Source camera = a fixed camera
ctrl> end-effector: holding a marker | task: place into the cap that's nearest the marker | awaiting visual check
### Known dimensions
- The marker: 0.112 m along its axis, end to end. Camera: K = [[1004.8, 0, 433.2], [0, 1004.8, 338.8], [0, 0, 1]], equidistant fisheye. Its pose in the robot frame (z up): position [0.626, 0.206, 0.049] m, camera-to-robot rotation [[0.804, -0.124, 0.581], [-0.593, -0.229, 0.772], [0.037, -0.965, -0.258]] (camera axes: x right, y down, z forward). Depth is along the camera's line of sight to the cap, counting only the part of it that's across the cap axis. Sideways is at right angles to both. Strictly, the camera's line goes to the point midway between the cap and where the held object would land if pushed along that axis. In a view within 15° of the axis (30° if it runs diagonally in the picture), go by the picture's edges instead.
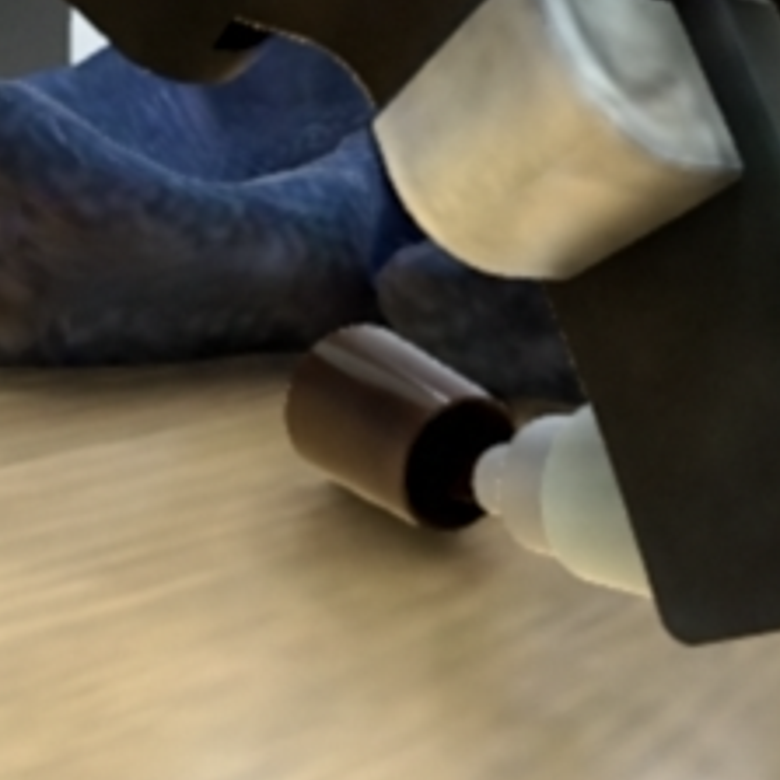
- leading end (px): (456, 480)
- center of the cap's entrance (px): (462, 465)
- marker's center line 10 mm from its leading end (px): (521, 487)
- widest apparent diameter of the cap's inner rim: 133 px
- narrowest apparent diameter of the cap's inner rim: 99 px
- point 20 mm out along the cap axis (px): (591, 540)
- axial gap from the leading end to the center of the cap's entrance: 2 mm
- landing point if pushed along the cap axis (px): (445, 474)
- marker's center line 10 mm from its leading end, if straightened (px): (516, 516)
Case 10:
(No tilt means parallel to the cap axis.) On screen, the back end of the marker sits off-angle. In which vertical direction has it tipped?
Up
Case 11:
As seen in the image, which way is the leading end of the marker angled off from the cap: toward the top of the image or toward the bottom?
bottom
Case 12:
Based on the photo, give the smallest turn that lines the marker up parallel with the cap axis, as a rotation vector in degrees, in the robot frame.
[16, -1, -4]
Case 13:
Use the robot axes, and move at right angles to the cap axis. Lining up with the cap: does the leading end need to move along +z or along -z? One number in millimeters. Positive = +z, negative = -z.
1
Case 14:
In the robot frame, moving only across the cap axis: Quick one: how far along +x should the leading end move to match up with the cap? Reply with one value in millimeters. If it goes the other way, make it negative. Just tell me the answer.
2
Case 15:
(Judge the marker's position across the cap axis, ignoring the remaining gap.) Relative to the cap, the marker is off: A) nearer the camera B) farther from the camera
A
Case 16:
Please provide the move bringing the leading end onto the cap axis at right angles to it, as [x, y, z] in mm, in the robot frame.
[2.1, -0.1, 0.5]
